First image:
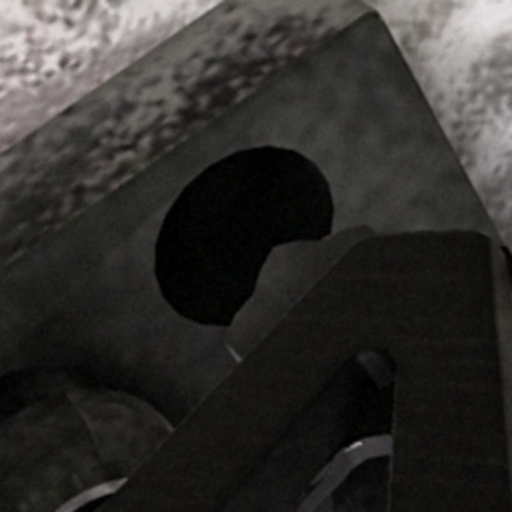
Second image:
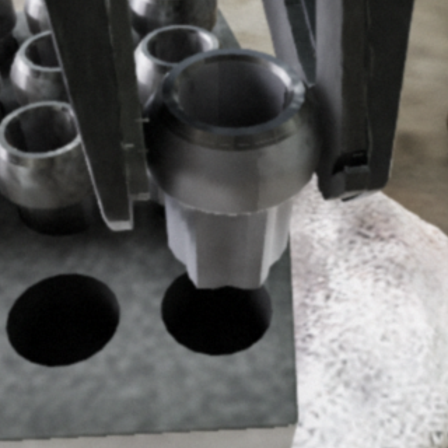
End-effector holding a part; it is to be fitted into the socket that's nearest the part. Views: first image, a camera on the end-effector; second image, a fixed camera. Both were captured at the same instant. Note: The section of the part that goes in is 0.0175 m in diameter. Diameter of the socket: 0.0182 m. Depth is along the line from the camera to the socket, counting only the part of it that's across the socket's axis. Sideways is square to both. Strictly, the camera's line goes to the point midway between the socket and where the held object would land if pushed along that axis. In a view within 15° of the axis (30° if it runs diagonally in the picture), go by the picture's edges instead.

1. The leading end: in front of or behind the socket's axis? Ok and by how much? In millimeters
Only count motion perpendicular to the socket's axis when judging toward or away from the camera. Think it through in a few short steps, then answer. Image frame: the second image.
The second image: leading end at (227, 248), socket at (216, 307)
The first image: leading end at (312, 311), socket at (245, 238)
Let g be the gap along the axis, d the offset away from the second image's camera, and s the offset to the right in the second image
s ≈ 1.5 mm
In the second image it looks 8.8 mm out along the axis: 0.58 g + 0.82 d - 0.01 s = 8.8
In the first image it looks 8.2 mm out along the axis: 0.67 g - 0.15 d - 0.73 s = 8.2
Solving: g = 14.1 mm, d = 0.8 mm
So: 0.8 mm behind
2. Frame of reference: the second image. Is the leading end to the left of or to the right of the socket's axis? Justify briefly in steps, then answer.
Leading end at (227, 248), socket at (216, 307)
Gap along the axis ≈ 14.1 mm
Pushed straight in, it lands at (225, 303)
Its miss has a component of 9.1 px to the right
Scale that way ≈ 6.01 px/mm
Offset = 9.1 / 6.01 = 1.5 mm
So: right
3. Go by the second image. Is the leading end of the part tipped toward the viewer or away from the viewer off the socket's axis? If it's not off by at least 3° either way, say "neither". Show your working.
Leading end at (227, 248)
20 mm back along its center line: (231, 145)
If it were straight, that would be at (230, 142)
The difference has a component of 2.8 px toward the viewer
At about 5.26 px/mm, that's 2.8 / 5.26 = 0.5 mm
Its rear end leans asin(0.5 / 20) = 1° that way, so its leading end points away from the viewer
So: neither
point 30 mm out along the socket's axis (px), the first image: (433, 420)
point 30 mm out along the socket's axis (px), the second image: (217, 172)
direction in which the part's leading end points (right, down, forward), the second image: [0.01, 0.62, 0.79]
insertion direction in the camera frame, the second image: [0.01, 0.64, 0.77]
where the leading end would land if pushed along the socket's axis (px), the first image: (231, 233)
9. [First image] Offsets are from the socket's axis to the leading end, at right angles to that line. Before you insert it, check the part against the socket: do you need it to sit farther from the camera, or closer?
Farther
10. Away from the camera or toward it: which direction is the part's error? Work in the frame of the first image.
Toward the camera.
